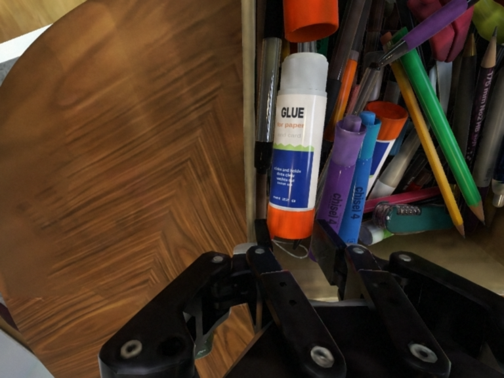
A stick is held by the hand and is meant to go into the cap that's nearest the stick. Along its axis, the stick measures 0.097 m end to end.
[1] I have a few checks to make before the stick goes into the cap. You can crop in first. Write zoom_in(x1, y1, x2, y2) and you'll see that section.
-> zoom_in(180, 0, 410, 230)
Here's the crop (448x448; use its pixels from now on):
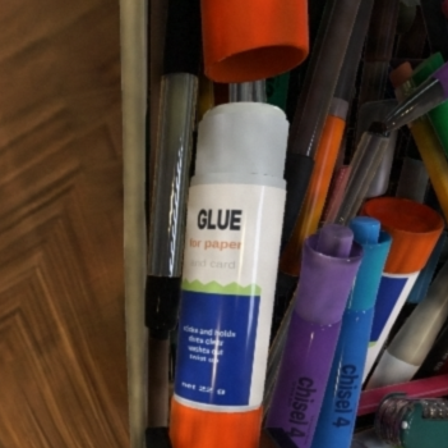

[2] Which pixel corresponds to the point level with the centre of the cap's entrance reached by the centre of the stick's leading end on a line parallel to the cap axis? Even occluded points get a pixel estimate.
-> (240, 63)

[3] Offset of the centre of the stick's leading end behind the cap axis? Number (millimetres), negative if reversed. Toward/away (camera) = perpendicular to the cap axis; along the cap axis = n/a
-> -3

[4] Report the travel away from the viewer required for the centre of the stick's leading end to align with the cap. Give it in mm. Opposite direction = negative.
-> 3

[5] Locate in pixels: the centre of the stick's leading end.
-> (244, 113)

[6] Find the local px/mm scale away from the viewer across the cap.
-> 1.3

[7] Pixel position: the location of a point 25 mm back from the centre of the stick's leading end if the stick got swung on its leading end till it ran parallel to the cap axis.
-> (250, 208)

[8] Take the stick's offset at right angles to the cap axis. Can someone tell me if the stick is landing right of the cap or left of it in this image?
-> It's landing left of it.

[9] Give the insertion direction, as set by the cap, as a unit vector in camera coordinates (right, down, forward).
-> [-0.11, -0.98, -0.19]

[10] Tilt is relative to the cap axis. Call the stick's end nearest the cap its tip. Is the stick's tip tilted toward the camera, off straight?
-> No.

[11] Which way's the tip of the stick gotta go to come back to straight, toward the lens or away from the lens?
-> Toward

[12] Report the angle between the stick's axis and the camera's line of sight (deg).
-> 74

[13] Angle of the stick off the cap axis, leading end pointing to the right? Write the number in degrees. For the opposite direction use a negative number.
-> 9

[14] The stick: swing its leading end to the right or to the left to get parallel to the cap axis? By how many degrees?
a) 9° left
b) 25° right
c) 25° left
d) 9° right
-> a

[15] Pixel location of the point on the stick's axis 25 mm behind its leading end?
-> (236, 209)

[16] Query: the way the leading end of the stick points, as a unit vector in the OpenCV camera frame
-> [0.05, -0.98, -0.17]

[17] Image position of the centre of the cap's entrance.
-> (255, 65)
